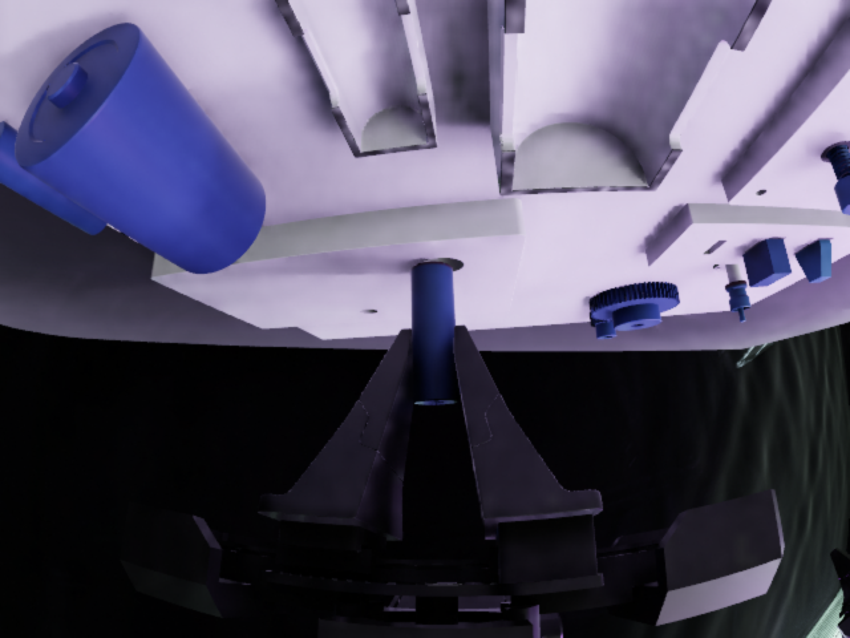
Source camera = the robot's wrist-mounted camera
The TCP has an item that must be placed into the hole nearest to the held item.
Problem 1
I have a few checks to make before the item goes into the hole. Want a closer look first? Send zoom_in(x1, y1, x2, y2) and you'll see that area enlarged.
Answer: zoom_in(360, 240, 560, 440)
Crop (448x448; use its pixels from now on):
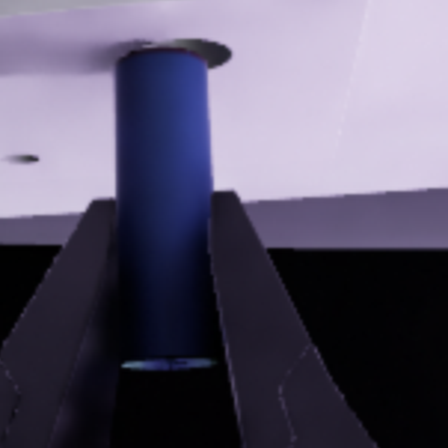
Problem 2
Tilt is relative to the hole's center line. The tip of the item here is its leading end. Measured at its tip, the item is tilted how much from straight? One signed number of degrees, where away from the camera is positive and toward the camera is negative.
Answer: +4°
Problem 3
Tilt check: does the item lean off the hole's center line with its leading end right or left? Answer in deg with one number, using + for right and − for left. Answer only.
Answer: 1
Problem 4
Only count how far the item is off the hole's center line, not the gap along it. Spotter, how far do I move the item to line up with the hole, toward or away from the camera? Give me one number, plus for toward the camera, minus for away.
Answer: -2.6 mm
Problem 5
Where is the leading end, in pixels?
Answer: [160, 64]
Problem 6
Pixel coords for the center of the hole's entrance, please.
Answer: [182, 57]
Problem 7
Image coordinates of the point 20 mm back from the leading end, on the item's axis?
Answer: [164, 180]
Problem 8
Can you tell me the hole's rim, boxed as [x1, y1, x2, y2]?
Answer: [132, 39, 231, 74]
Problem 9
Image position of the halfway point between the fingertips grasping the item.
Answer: [173, 203]
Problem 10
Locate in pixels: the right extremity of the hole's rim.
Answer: [232, 55]
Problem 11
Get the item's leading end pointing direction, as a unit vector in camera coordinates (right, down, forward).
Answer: [-0.03, -0.96, 0.29]
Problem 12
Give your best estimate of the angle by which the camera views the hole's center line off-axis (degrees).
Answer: 70
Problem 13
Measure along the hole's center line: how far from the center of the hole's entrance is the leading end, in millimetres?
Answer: 1.9 mm
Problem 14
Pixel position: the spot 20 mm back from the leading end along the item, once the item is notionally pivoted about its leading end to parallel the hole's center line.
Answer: [165, 182]
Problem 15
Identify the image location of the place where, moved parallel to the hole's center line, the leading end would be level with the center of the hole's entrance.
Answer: [159, 53]
